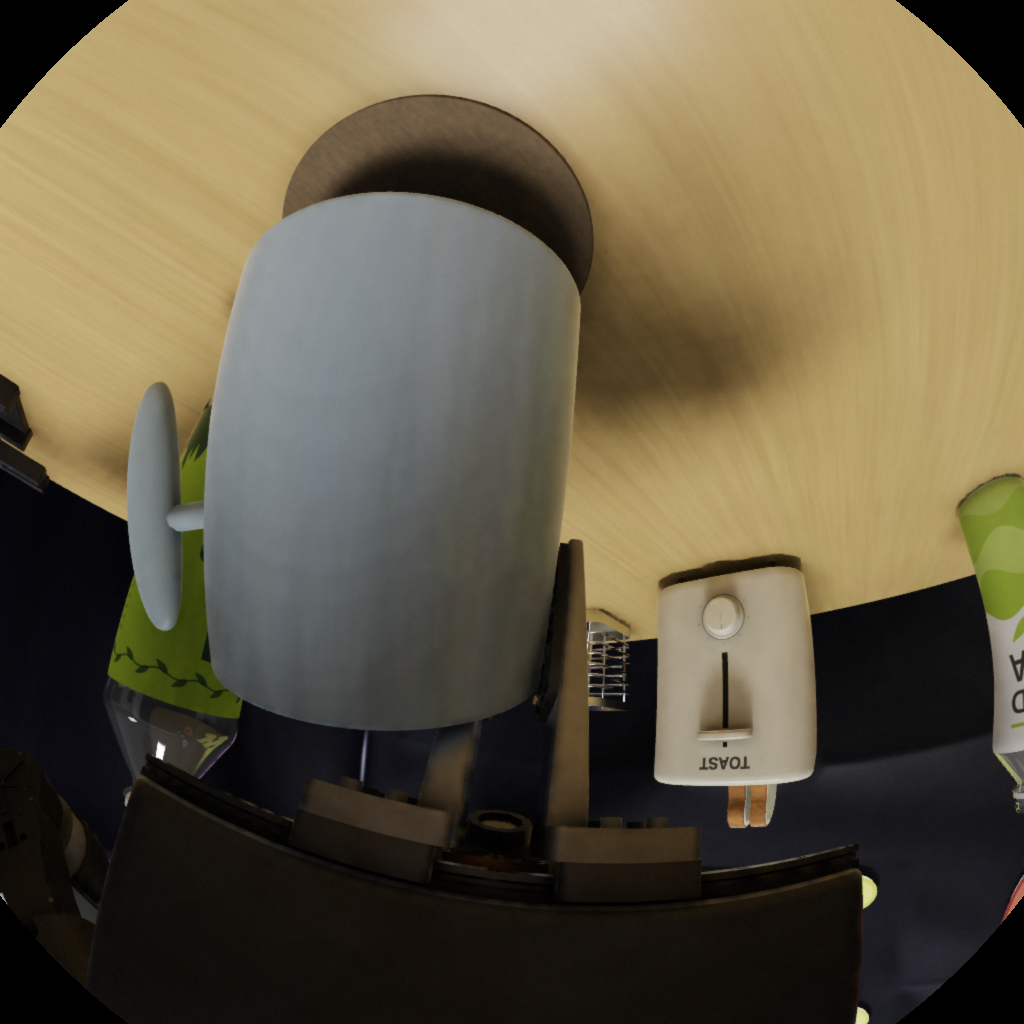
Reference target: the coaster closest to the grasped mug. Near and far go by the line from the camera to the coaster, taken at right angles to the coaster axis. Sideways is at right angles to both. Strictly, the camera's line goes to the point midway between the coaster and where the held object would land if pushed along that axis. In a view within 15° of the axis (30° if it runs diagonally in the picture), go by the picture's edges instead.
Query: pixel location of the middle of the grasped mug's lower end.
(409, 305)

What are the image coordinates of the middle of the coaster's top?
(427, 251)

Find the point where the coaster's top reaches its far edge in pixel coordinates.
(381, 351)

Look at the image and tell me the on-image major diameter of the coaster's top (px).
314 px

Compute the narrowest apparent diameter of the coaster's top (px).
264 px

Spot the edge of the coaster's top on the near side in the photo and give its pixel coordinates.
(506, 113)

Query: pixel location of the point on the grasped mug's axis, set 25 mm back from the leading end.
(396, 390)

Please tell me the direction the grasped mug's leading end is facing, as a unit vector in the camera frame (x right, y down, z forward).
[0.06, -0.99, 0.08]

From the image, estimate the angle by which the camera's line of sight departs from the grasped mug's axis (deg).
60 deg

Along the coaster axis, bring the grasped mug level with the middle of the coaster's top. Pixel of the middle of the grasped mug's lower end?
(433, 254)

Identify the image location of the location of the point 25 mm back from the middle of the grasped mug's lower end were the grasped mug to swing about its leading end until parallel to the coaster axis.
(382, 368)

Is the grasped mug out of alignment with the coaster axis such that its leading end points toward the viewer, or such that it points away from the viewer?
toward

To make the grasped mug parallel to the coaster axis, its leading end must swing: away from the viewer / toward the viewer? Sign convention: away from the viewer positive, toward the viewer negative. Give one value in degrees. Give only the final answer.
19

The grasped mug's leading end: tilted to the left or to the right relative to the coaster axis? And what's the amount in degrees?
left, 13 deg
